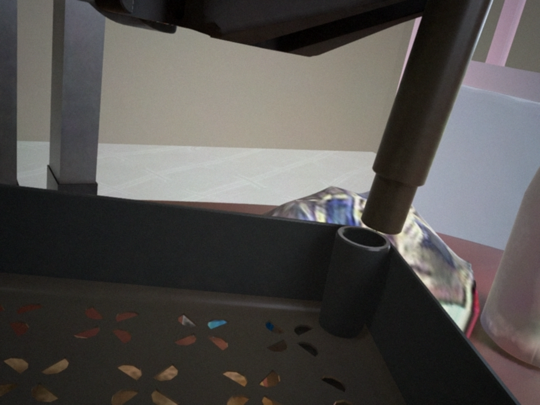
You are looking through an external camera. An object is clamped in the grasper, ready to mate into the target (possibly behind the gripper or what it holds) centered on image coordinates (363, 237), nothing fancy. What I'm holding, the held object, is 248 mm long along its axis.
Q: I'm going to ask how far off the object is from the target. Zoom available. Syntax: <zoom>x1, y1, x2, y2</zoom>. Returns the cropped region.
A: <zoom>300, 80, 470, 250</zoom>
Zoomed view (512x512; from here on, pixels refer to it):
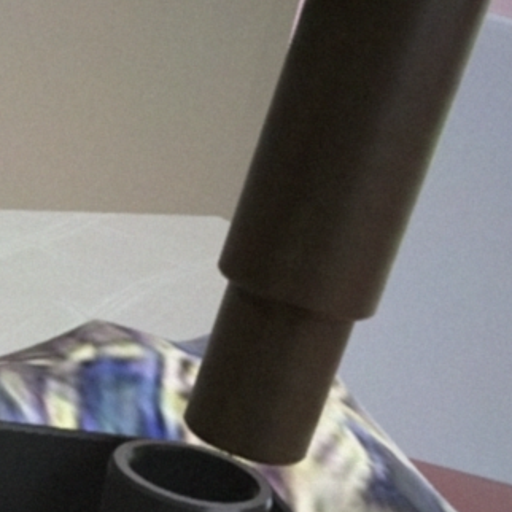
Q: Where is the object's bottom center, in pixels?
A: (242, 440)
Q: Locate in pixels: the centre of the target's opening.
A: (192, 472)
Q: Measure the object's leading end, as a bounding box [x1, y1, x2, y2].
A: [181, 413, 304, 468]
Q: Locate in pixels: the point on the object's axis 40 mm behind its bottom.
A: (370, 73)
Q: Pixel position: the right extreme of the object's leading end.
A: (304, 460)
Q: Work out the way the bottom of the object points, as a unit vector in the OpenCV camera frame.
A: [-0.24, 0.92, 0.32]
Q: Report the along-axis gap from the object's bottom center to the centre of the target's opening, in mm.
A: 4.7 mm
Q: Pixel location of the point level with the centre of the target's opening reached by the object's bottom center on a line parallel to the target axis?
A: (231, 479)
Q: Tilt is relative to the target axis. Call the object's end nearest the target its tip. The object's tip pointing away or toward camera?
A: toward
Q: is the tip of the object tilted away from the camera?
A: no
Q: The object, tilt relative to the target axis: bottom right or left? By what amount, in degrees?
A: Left, 4°
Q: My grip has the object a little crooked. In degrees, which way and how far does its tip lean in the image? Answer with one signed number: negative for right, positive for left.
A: 4°
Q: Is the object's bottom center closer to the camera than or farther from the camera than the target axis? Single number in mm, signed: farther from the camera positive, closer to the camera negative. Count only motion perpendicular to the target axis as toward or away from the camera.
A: 1.3
